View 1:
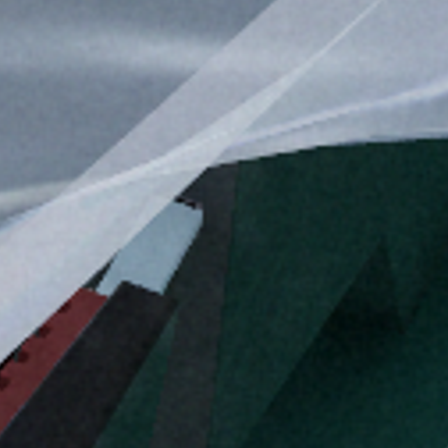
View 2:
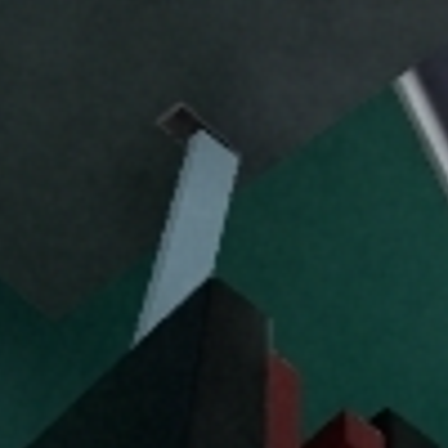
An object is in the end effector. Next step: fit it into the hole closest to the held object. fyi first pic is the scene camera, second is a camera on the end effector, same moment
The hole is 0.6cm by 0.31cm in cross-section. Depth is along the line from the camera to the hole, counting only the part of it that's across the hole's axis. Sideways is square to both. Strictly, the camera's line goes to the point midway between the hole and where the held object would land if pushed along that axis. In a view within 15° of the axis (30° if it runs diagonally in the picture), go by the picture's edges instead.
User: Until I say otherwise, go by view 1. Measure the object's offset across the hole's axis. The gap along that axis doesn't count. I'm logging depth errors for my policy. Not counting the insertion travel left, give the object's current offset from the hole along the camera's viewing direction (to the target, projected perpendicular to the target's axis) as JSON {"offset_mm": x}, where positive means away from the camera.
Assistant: {"offset_mm": -1.1}
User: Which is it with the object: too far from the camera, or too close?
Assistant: Too close to the camera, 1.1 mm.
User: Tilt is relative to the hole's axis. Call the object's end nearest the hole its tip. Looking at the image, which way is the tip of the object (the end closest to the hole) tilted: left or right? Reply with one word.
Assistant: left
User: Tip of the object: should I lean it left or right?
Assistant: Right.
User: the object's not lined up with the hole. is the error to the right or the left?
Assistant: to the right
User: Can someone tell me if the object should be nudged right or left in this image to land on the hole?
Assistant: It should be nudged left.
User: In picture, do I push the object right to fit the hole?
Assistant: No
